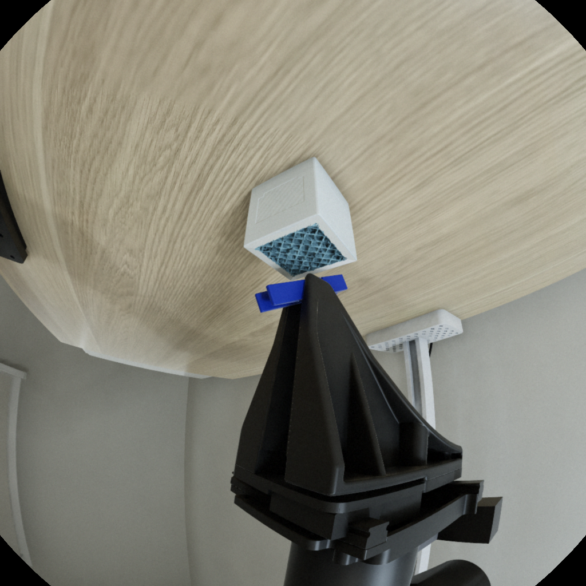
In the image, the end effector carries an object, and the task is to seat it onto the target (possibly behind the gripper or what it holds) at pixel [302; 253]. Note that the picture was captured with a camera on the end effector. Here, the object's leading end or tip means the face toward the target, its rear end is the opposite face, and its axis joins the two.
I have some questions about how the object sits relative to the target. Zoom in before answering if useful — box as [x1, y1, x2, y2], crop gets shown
[200, 150, 440, 390]
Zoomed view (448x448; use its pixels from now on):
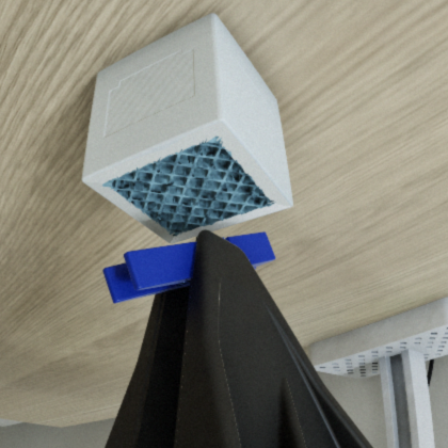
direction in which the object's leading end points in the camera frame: [-0.33, -0.93, 0.17]
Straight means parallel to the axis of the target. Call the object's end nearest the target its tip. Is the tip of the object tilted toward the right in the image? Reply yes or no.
no
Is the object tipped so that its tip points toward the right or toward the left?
Its tip points toward the left.
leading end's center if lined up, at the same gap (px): (192, 245)
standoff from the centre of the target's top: 14.7 mm
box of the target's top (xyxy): [77, 116, 296, 245]
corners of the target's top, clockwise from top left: (77, 180), (223, 116), (296, 207), (170, 245)
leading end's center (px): (193, 246)
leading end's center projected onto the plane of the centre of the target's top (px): (192, 193)
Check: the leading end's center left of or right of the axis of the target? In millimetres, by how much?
0.2 mm right
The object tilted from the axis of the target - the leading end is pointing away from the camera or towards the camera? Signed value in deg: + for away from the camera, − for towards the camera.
-16
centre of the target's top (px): (191, 193)
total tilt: 25°
